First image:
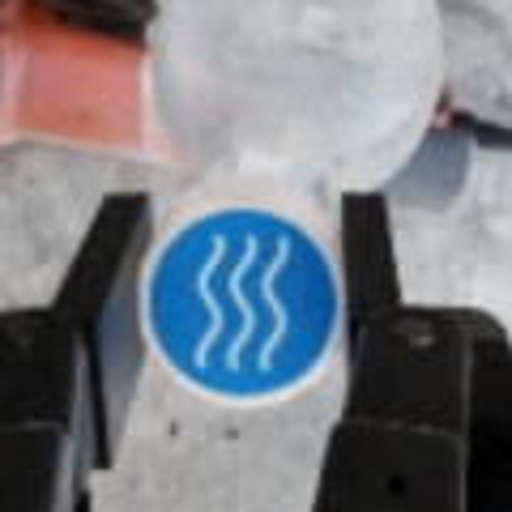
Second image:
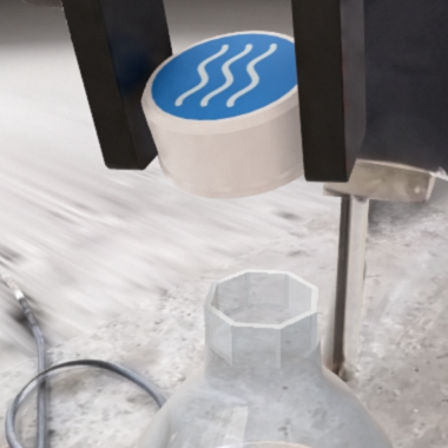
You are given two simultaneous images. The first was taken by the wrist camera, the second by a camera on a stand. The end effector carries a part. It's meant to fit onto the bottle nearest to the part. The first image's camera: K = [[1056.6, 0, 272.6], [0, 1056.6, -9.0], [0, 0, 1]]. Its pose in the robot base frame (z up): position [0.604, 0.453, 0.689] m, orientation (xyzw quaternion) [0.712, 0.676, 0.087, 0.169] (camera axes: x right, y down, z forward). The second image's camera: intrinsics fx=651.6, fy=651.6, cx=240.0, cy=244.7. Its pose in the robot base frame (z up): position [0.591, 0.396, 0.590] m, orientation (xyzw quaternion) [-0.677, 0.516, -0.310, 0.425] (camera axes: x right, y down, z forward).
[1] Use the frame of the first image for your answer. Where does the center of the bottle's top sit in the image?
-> x=271, y=193
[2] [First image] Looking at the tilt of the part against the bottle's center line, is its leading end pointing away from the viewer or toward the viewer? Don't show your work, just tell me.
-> away
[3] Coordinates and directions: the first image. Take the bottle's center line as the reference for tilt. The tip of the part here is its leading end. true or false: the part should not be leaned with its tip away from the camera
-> true
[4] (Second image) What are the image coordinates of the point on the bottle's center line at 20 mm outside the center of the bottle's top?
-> x=261, y=213
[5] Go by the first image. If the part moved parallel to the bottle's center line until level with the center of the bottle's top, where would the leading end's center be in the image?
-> x=273, y=151
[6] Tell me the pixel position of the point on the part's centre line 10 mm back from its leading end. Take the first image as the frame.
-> x=243, y=294
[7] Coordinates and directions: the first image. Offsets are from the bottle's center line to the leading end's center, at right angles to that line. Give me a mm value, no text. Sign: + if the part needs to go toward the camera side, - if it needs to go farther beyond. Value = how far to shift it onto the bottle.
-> -9
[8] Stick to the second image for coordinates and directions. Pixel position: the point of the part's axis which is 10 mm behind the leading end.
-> x=232, y=94
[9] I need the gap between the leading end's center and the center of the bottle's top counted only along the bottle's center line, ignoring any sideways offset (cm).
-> 3.8
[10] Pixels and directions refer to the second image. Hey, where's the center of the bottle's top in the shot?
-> x=262, y=296
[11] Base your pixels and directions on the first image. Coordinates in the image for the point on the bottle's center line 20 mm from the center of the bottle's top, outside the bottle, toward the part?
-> x=259, y=255
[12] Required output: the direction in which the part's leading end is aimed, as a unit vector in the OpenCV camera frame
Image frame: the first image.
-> [0.04, -0.01, 1.00]
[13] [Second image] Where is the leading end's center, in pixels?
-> x=243, y=140
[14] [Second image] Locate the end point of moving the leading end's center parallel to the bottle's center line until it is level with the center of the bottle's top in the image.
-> x=246, y=317
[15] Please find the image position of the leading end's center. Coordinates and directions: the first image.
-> x=247, y=275
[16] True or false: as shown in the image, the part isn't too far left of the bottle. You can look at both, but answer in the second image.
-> False
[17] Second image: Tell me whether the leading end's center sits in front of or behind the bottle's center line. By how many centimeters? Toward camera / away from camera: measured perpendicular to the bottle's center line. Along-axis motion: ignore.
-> 0.9 cm in front
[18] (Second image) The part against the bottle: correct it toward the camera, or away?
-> away
